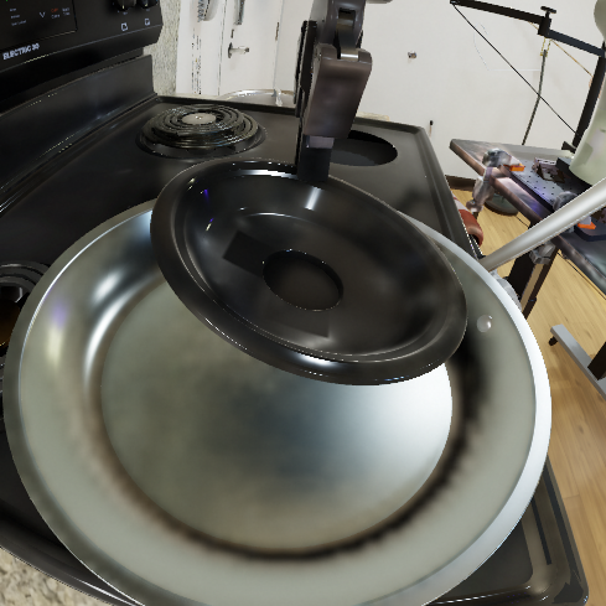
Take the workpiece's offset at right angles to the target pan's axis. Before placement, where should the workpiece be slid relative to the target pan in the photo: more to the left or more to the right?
It should be slid more to the left.
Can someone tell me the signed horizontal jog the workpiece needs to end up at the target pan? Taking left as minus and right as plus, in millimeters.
-12.9 mm
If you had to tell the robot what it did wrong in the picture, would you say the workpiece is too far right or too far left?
I'd say it's too far right.
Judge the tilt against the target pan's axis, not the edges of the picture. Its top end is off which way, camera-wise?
Away from the camera.
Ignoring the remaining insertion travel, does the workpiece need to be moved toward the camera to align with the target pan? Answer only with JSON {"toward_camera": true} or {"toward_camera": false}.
{"toward_camera": true}
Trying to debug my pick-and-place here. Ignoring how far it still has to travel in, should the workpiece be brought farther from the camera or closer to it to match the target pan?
Closer
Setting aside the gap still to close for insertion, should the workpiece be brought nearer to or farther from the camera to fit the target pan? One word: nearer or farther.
nearer
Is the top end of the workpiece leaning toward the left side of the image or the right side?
Right side
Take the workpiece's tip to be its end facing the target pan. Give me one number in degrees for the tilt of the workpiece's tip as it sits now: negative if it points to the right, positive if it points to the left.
+16°
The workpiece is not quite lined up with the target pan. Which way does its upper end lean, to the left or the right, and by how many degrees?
To the right, 16°
